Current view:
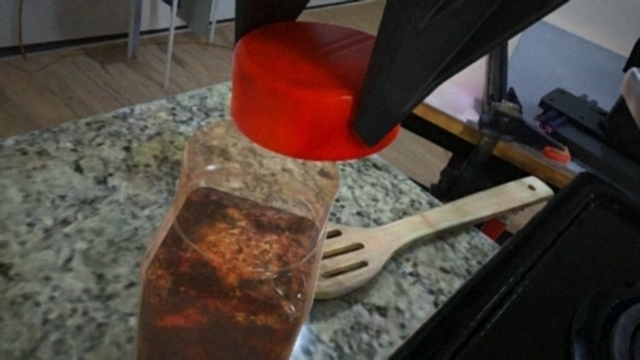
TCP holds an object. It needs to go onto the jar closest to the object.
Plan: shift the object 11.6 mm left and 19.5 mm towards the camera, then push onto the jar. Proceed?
Not yet. Swing the object's tail end 10 deg right, pivoting on its leading end. Then make that move, and slide it straight on.

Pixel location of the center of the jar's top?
[264, 162]

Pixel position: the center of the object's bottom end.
[315, 113]

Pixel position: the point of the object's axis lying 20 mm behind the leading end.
[322, 58]

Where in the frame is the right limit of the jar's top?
[341, 185]

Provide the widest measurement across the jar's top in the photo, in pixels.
160 px

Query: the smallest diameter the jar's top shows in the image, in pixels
96 px

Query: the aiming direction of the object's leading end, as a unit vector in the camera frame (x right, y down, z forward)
[-0.11, 0.80, 0.59]

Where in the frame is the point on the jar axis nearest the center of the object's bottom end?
[272, 134]
